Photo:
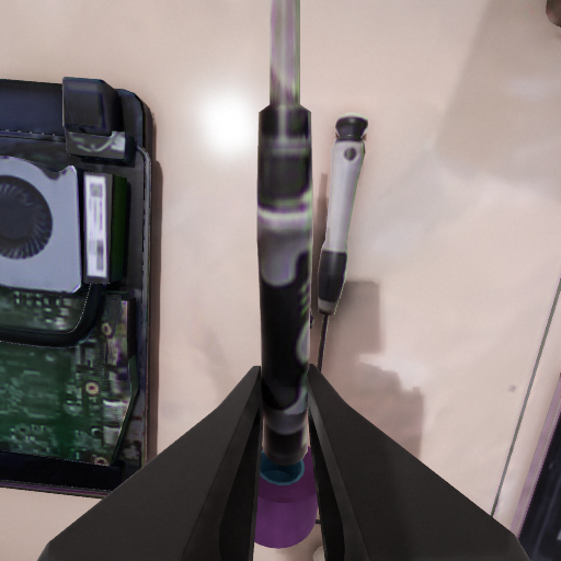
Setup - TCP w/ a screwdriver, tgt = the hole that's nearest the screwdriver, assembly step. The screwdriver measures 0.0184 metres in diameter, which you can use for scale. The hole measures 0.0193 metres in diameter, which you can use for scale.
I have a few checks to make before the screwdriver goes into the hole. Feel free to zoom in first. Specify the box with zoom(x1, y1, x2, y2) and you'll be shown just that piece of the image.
zoom(90, 221, 430, 561)
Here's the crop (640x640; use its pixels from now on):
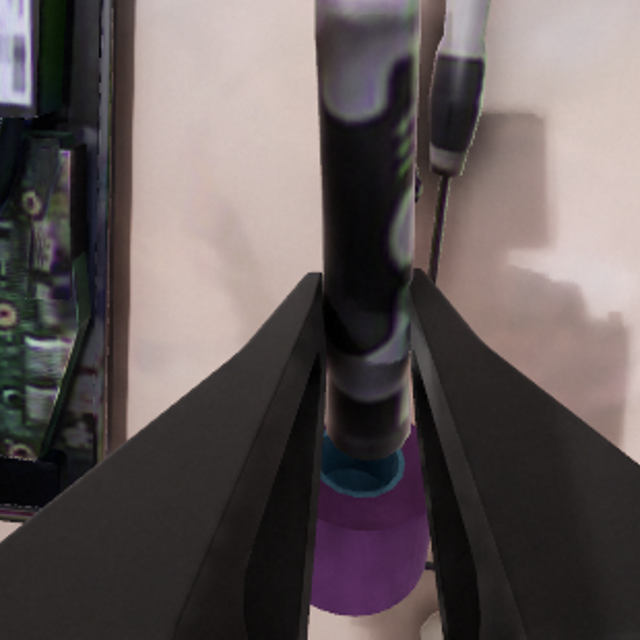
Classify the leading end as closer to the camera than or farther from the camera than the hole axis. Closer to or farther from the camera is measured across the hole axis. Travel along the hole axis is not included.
closer
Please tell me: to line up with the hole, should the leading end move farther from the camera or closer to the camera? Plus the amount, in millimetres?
farther, 8.8 mm
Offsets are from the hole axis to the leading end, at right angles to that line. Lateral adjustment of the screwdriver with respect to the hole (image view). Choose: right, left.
Left
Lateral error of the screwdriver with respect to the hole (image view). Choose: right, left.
Right
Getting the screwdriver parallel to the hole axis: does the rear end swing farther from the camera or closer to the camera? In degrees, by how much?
farther, 16.7°
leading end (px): (368, 421)
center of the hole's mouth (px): (357, 456)
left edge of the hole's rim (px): (316, 449)
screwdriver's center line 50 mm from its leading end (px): (367, 237)
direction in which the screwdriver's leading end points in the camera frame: [0.01, 0.89, 0.45]
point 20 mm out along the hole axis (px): (367, 381)
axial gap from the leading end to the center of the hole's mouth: 16.9 mm
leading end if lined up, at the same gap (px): (366, 393)
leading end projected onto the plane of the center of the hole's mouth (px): (359, 488)
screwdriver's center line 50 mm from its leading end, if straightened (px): (398, 201)
